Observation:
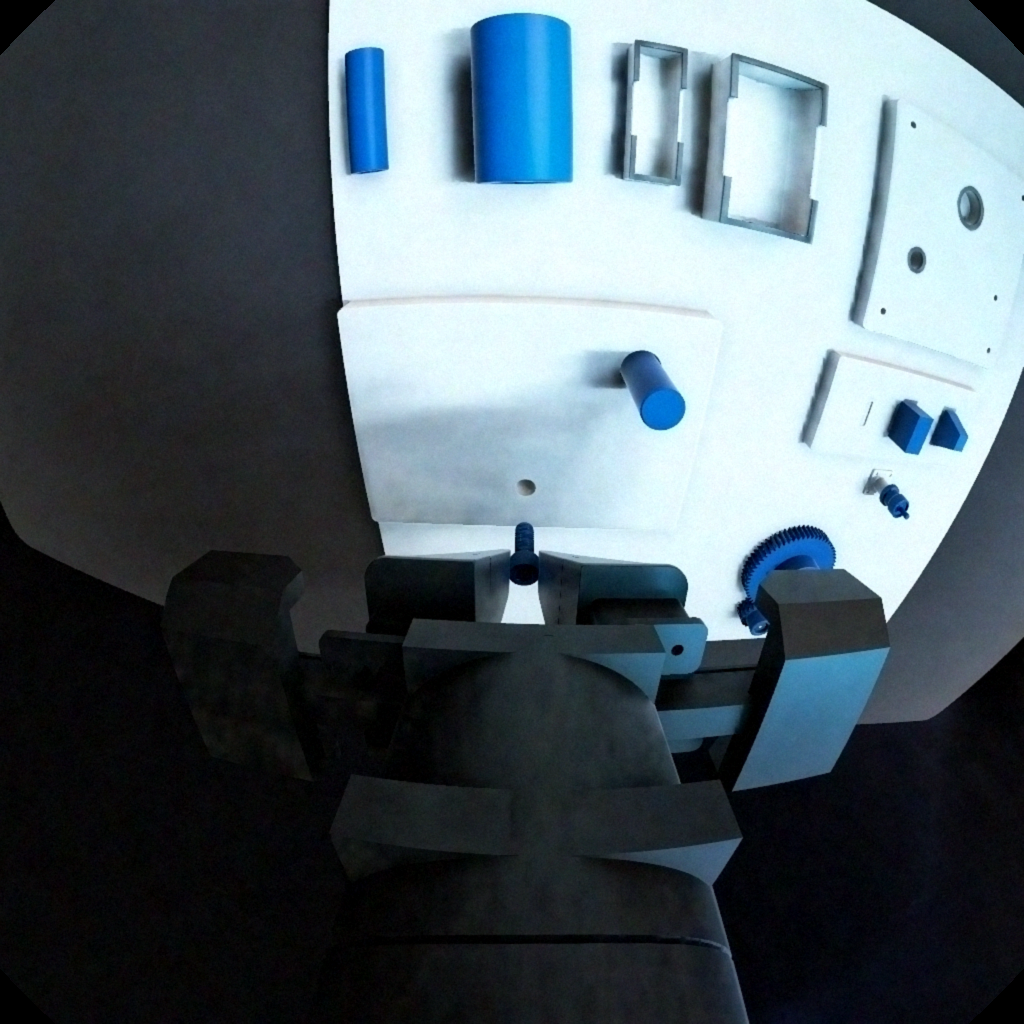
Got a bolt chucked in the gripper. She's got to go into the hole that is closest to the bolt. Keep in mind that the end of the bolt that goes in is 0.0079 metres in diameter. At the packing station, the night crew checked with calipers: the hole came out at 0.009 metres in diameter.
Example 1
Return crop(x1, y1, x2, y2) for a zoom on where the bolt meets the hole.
crop(460, 420, 610, 570)
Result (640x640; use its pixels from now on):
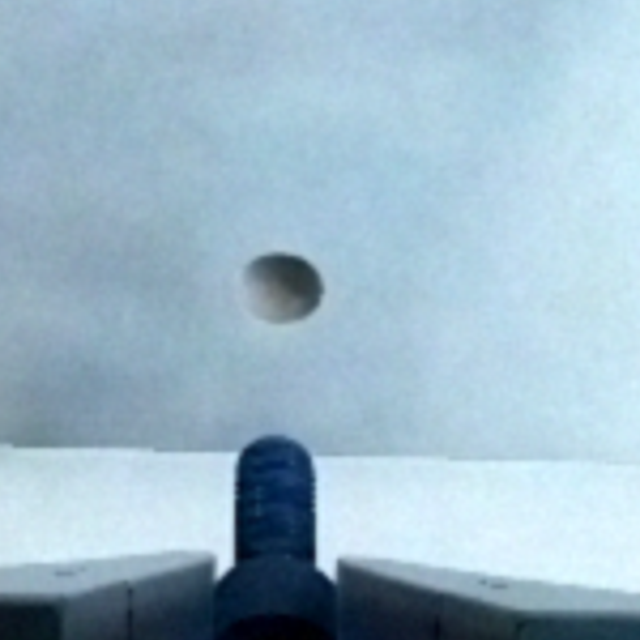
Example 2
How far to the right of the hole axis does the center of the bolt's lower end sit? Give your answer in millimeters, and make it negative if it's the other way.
-0.1
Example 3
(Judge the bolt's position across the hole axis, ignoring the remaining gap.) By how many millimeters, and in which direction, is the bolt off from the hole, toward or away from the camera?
8.8 mm away from the camera
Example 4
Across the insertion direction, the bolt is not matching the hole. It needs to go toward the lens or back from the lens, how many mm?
Toward the lens, 8.8 mm.
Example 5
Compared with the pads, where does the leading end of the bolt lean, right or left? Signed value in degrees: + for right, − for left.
0
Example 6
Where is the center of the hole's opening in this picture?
[278, 290]
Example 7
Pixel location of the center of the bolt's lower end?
[275, 467]
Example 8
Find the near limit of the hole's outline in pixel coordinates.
[279, 254]
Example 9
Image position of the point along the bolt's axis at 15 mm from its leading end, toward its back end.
[274, 567]
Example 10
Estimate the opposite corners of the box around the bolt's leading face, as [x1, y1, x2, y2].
[235, 435, 315, 497]
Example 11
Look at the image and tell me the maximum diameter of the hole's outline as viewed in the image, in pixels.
85
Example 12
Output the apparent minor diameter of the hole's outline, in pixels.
70
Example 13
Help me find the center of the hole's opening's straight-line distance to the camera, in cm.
21.2 cm
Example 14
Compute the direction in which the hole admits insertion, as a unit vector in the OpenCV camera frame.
[0.03, -0.62, 0.79]
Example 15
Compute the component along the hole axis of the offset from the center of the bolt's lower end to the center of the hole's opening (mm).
18.4
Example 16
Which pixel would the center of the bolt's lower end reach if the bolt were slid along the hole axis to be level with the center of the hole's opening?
[277, 356]
